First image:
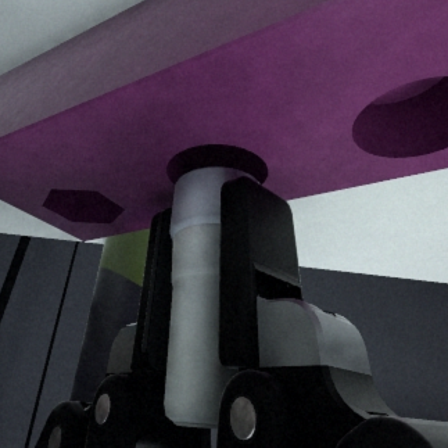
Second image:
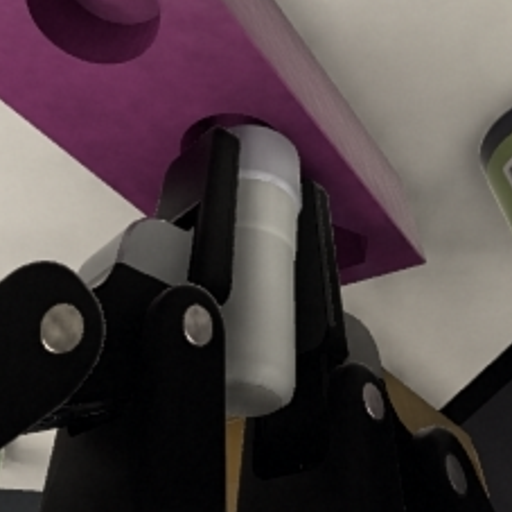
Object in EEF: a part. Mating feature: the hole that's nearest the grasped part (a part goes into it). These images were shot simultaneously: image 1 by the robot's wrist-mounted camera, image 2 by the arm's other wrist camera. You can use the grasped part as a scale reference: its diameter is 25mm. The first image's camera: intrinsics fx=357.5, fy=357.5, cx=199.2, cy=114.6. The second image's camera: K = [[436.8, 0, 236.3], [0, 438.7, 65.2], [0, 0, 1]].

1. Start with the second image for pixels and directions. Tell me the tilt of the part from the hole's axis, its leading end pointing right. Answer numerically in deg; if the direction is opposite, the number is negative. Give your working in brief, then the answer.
Leading end at [249, 159]
50 mm back along its center line: [237, 390]
If it were straight, that would be at [238, 388]
The difference has a component of 0.9 px left
At about 6.02 px/mm, that's 0.9 / 6.02 = 0.1 mm
Its back end leans asin(0.1 / 50) = 0° that way
Answer: 0
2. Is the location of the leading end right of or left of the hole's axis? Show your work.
Leading end at [249, 159], hole at [233, 153]
Gap along the axis ≈ 2.5 mm
Pushed straight in, it lands at [250, 151]
Its miss has a component of 16.7 px right
Scale that way ≈ 3.79 px/mm
Offset = 16.7 / 3.79 = 4.4 mm
Answer: right
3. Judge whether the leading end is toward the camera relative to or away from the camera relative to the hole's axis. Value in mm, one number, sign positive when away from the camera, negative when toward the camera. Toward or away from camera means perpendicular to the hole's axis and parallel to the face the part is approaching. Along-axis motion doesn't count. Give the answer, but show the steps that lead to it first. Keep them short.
The second image: leading end at [249, 159], hole at [233, 153]
The first image: leading end at [218, 189], hole at [216, 173]
Let g be the gap along the axis, d the offset away from the second image's camera, and s the offset to the right in the second image
s ≈ 4.4 mm
In the second image it looks 0.9 mm out along the axis: 0.74 g + 0.68 d - 0.02 s = 0.9
In the first image it looks 0.5 mm across the axis (right is positive): -0.99 d - 0.16 s = 0.5
Solving: g = 2.5 mm, d = -1.2 mm
Answer: -1.2
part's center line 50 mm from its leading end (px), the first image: [212, 416]
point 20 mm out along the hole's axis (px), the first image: [215, 244]
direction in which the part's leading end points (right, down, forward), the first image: [0.06, -0.76, 0.65]
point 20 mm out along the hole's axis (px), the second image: [227, 219]
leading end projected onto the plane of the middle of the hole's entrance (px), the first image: [218, 182]
